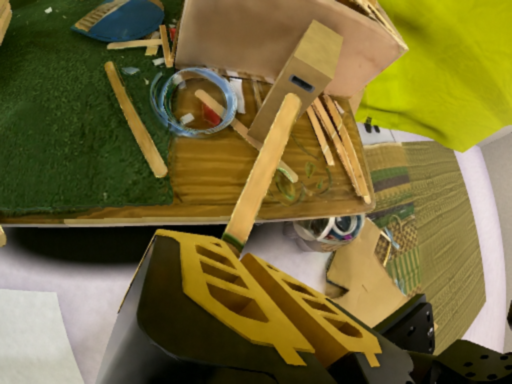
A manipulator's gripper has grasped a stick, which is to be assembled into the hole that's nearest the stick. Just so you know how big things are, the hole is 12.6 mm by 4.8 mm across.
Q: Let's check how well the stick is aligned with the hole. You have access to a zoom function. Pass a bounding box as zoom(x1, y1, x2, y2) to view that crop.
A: zoom(230, 40, 350, 160)
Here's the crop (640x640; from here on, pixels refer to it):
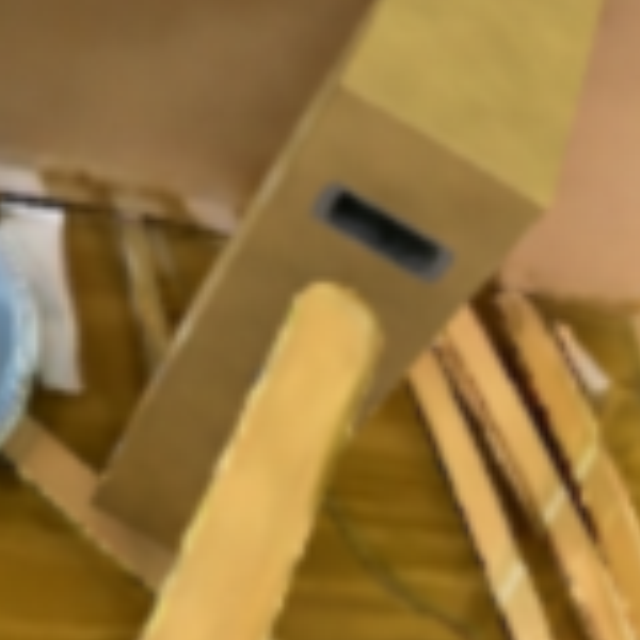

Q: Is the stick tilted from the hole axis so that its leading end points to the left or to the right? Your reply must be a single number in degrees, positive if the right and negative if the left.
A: 0.5

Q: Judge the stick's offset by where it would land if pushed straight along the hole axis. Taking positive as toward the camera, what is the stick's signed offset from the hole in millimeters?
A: +4.4 mm

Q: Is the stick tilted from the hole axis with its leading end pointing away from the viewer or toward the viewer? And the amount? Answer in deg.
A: 6.1° toward

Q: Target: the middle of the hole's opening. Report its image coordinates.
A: [382, 233]

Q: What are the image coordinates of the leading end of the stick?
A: [352, 295]

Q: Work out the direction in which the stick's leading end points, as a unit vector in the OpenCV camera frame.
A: [0.37, -0.88, 0.31]

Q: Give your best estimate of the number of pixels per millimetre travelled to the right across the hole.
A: 9.4

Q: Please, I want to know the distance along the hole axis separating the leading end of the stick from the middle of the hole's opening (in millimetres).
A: 16.3

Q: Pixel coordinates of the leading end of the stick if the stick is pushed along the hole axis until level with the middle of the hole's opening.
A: [390, 202]

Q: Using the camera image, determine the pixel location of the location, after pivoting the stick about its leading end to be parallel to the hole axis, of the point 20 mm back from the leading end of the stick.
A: [293, 435]
